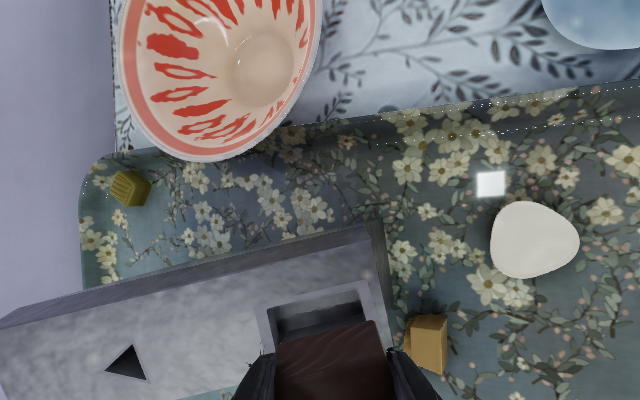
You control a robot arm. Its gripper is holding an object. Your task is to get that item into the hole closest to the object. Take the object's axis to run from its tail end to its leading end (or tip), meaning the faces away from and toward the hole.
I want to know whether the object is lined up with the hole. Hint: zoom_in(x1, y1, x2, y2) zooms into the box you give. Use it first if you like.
zoom_in(240, 210, 430, 400)
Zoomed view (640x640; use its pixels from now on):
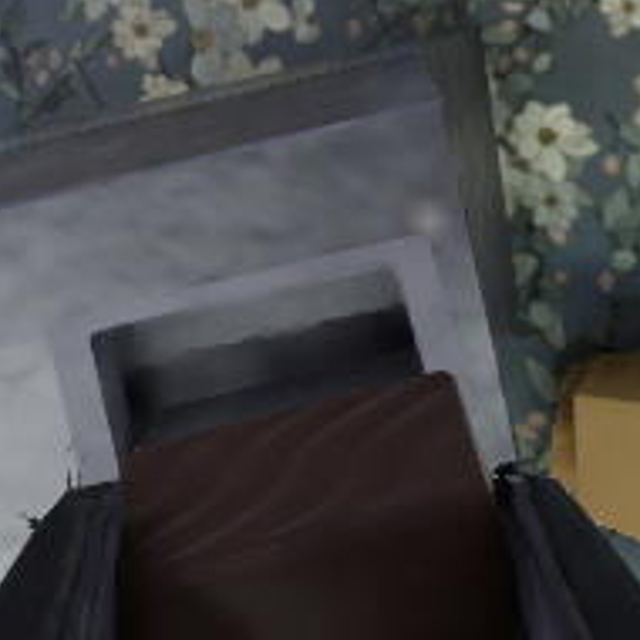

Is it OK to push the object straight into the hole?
No. Swing the object's tail end 3° to the right and 3° further from the camera, pivoting on its leading end. Roll it 3° clockwise, as seen from its tail end. Shift the object 4 mm to the left and 3 mm further from the camera. Then slide it straight in.

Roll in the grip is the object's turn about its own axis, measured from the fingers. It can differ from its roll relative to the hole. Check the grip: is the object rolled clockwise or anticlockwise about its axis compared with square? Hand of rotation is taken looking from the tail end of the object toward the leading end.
anticlockwise

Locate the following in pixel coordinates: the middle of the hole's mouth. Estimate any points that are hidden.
[259, 370]

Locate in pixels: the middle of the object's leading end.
[307, 470]

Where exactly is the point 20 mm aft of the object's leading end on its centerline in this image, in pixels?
[311, 619]

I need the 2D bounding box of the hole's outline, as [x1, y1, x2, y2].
[79, 257, 435, 479]

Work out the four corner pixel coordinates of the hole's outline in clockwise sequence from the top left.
[79, 334], [401, 257], [435, 404], [122, 479]

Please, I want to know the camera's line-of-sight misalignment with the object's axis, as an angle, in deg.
32°

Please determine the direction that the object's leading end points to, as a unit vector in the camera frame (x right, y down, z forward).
[0.02, -0.14, 0.99]

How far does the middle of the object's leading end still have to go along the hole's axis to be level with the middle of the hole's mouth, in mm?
23 mm

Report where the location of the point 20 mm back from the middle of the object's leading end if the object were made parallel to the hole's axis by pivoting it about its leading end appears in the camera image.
[326, 631]

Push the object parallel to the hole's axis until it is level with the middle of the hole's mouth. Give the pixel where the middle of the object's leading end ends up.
[291, 343]
